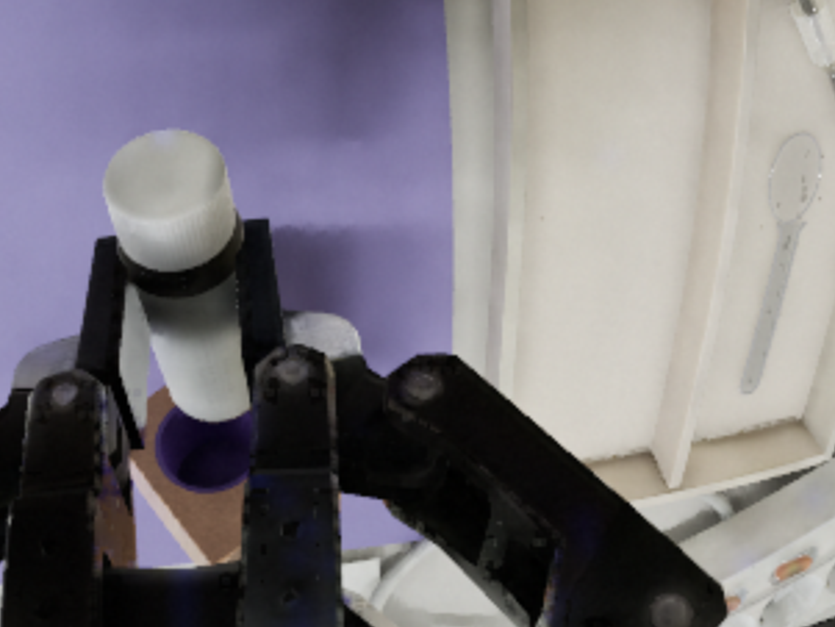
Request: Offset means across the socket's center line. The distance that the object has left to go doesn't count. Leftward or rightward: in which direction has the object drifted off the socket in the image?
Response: Rightward

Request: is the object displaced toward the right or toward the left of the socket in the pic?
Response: toward the right

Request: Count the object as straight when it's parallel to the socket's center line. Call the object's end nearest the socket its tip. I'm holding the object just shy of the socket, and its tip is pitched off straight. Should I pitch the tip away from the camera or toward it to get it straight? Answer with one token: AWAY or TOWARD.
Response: TOWARD

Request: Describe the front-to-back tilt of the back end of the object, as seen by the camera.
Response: Leaning toward the camera
